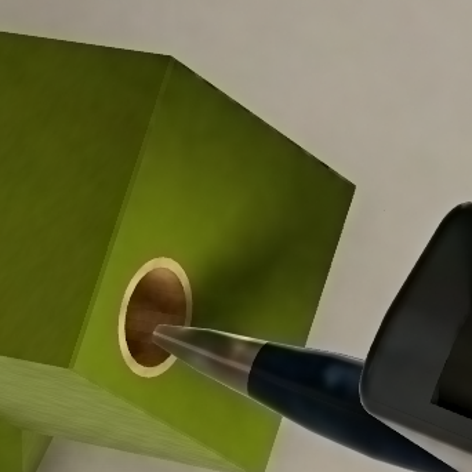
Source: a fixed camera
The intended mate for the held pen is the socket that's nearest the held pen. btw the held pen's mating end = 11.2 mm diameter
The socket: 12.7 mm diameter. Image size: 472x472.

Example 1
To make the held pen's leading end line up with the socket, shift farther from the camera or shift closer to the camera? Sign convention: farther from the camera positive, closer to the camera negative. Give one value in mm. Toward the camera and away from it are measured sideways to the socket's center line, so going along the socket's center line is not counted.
+1.7

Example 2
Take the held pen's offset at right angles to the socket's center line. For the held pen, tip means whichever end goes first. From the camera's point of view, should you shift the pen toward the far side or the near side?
The far side

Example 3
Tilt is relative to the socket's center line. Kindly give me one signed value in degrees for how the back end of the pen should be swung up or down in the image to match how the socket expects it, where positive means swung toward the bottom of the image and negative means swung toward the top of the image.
-8.0°

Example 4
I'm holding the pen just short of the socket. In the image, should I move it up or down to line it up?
up

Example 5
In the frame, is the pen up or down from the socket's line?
It's down from the line in the frame.

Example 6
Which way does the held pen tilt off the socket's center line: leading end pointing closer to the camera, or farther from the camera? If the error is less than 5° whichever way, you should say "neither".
closer

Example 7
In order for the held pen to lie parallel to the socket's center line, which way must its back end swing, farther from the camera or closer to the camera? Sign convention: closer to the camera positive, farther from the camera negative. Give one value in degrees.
+13.2
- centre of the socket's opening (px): (155, 317)
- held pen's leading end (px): (156, 333)
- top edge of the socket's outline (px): (165, 267)
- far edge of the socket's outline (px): (184, 322)
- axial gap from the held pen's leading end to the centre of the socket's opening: 1.8 mm
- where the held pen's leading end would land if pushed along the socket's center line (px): (145, 331)
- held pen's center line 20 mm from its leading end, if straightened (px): (285, 357)
